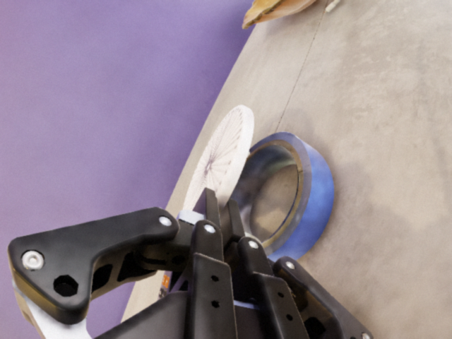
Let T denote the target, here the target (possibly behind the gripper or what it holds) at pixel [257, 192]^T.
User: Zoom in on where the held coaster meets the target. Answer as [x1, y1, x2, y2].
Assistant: [140, 59, 420, 339]
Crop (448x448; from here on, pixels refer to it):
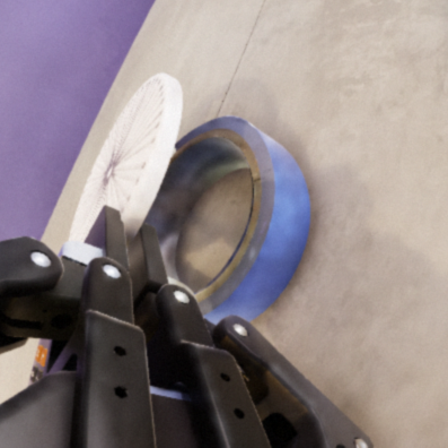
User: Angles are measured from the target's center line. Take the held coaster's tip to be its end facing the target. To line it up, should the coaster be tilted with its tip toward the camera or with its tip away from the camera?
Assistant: Tilt it 10° with its tip away from the camera.
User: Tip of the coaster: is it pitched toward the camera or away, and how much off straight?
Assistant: Toward, 10°
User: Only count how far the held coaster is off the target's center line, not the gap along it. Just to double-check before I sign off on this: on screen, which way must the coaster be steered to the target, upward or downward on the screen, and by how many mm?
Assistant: Downward, 2.2 mm
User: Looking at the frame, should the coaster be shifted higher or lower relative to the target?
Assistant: Lower
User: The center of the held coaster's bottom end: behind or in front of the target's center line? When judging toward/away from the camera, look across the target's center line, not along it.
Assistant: Behind
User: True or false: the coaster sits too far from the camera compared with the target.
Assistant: True
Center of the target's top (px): [187, 213]
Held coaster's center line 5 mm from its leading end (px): [114, 175]
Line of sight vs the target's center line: 54°
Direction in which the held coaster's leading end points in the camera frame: [0.88, 0.40, 0.28]
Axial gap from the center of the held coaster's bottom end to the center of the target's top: 23.0 mm
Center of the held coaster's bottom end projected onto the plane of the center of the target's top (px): [162, 197]
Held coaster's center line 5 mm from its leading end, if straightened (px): [115, 175]
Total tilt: 10°
